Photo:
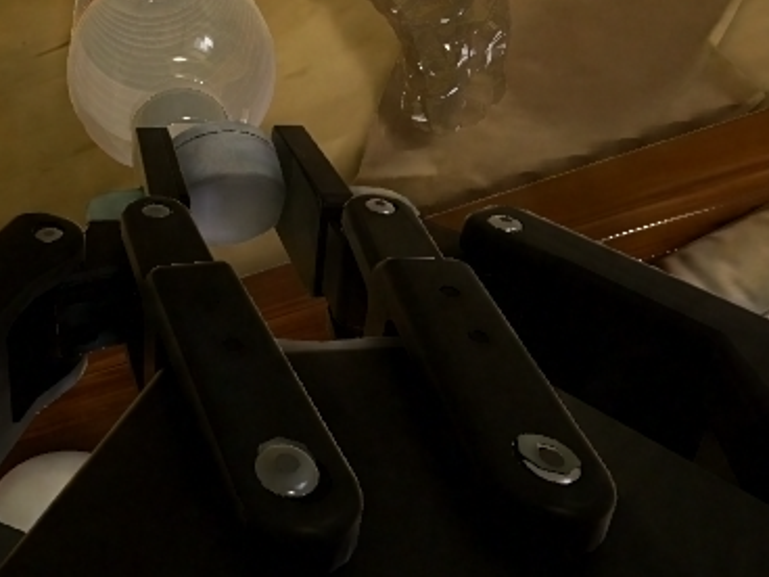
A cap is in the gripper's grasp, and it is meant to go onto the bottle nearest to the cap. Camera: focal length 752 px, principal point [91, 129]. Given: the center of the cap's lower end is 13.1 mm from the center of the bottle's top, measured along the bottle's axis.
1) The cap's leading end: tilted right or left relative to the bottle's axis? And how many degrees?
1° left

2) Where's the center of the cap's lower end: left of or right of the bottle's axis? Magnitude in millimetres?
7.2 mm right

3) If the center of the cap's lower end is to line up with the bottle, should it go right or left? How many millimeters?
7.2 mm left

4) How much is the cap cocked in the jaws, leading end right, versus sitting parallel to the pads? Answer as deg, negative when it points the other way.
-1

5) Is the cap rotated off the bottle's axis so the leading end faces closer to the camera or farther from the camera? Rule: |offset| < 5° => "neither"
Closer

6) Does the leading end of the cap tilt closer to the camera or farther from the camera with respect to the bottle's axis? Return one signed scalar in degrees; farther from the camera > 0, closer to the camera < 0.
-15

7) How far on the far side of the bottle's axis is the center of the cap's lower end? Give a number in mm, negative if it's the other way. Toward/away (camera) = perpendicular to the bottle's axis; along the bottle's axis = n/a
-7.6

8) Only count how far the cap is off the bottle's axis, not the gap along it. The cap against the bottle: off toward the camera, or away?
toward the camera

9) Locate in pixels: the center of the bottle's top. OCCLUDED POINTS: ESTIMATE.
[184, 163]

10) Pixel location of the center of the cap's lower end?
[215, 160]

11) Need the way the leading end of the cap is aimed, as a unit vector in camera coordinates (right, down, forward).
[-0.05, -0.70, 0.71]

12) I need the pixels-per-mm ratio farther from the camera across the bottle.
3.4

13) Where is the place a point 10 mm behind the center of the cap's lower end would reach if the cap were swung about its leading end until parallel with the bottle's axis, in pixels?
[221, 185]

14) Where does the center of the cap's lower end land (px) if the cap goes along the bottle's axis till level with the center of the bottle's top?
[209, 131]
